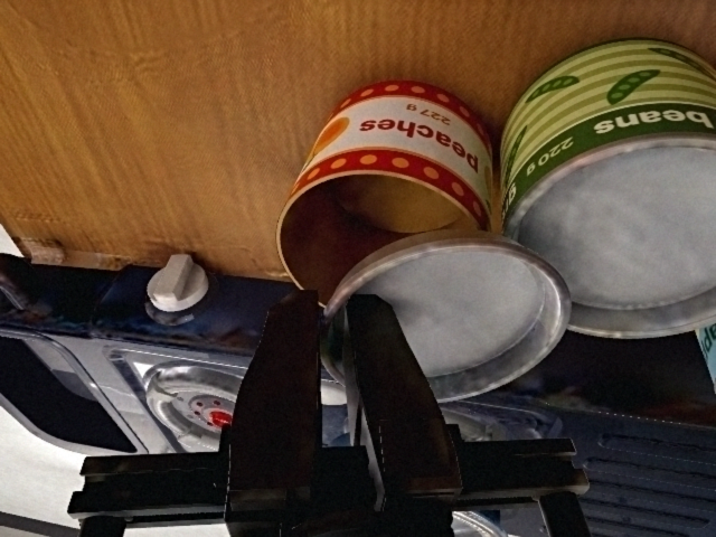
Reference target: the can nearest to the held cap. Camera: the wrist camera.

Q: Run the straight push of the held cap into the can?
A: No. Tilt the held cap's rear end 16 deg left, pivoting on its leading end. Shift the held cap 18.4 mm left. Then slide it straight in.
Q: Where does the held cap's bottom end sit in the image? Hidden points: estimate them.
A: (436, 311)
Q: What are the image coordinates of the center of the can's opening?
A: (380, 260)
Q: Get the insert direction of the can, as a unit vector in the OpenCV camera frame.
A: [0.19, -0.70, 0.69]
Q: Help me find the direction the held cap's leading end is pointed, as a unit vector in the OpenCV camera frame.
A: [-0.09, -0.70, 0.71]
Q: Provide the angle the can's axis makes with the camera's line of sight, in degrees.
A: 45 deg
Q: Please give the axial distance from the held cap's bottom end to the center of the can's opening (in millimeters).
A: 16.0 mm
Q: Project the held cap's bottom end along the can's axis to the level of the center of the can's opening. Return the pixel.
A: (441, 270)
